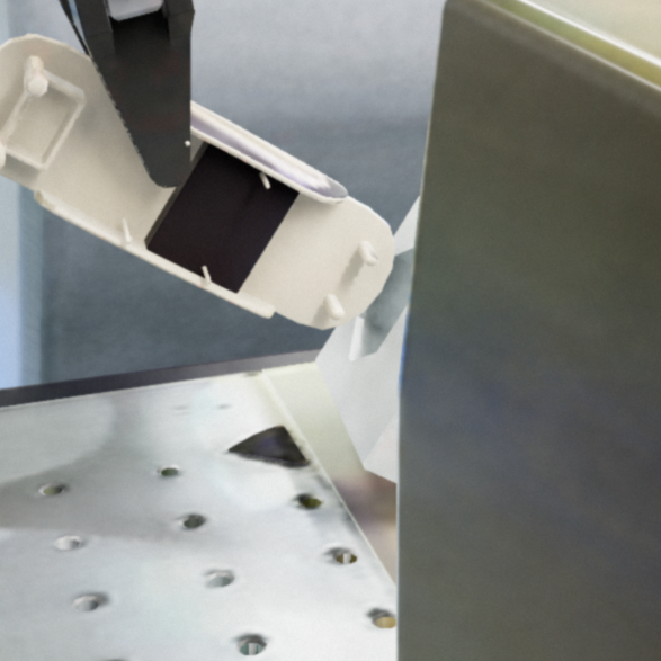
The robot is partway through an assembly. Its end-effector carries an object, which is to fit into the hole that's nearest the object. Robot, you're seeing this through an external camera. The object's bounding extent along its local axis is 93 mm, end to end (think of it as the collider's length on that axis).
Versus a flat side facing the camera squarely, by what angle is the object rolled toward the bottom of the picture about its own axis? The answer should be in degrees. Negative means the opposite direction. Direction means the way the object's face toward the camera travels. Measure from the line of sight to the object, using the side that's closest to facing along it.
+14

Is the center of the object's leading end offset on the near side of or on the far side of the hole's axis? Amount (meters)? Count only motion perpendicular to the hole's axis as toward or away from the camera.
0.000 m

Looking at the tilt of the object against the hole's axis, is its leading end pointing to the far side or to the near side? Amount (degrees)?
0°

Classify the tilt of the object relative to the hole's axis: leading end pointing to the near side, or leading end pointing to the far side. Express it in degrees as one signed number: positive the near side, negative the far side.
0

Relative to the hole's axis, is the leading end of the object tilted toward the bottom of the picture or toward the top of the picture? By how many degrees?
0°

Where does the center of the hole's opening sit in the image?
[385, 303]

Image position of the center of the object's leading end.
[380, 289]

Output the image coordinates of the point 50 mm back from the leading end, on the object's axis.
[172, 182]

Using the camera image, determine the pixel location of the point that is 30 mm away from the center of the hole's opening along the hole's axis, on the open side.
[264, 241]

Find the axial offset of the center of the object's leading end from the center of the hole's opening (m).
0.003 m

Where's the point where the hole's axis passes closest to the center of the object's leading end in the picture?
[375, 298]
